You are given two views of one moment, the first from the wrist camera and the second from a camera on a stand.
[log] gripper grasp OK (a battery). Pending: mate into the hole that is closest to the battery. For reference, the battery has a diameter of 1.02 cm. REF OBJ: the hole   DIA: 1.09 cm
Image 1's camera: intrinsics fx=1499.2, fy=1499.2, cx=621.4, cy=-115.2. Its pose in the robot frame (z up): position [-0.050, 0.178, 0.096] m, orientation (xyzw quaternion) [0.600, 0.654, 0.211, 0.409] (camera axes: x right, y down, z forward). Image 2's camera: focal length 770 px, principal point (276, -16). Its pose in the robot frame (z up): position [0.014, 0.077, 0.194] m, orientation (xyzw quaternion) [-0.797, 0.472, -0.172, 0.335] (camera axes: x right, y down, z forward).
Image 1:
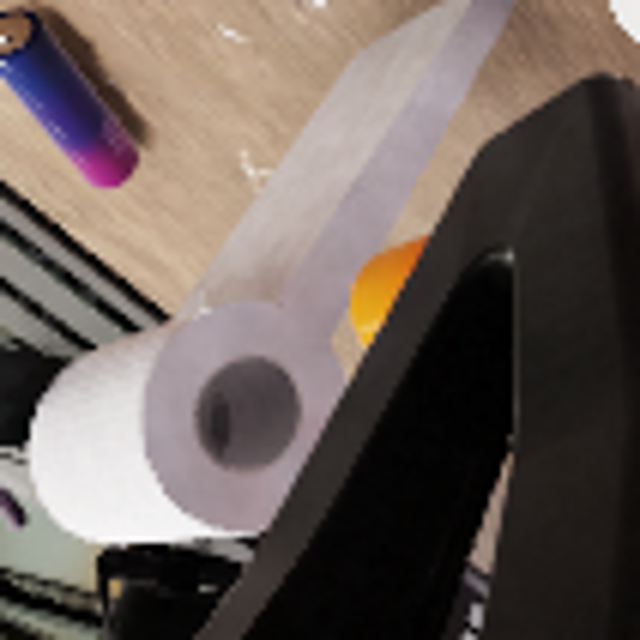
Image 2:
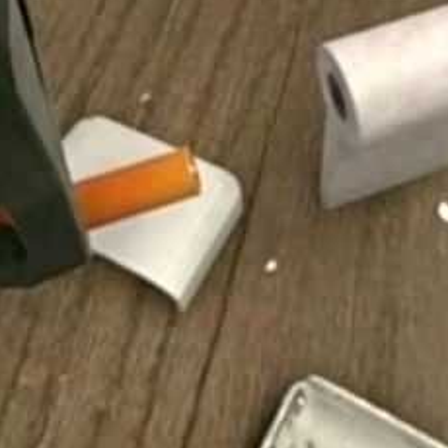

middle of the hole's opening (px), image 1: (250, 413)
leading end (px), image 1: (396, 309)
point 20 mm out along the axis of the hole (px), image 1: (335, 394)
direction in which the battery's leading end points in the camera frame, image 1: [-0.65, 0.37, 0.66]
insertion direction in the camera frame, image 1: [-0.58, 0.35, 0.74]
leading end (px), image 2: (196, 170)
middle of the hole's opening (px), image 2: (336, 96)
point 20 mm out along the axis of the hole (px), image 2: (247, 126)
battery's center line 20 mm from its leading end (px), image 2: (101, 200)
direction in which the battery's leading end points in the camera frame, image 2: [0.95, -0.28, 0.10]
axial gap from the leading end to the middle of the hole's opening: 32 mm
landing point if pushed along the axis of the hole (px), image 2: (341, 121)
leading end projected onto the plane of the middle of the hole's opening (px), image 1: (251, 351)
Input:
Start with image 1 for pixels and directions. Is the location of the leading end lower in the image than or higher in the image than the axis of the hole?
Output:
higher
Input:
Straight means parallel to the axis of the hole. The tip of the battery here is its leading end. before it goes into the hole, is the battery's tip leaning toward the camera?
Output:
yes
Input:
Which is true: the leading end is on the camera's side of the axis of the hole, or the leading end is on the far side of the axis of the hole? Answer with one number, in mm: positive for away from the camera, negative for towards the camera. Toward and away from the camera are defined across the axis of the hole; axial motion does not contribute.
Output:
1
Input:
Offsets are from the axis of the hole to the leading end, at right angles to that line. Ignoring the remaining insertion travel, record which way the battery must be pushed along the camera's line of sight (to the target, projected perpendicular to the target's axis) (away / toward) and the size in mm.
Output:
Toward, 1 mm
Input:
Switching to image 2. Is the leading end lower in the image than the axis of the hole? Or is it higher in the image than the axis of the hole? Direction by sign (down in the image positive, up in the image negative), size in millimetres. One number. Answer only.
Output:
5
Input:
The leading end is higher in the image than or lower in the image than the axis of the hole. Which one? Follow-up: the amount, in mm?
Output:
lower, 5 mm
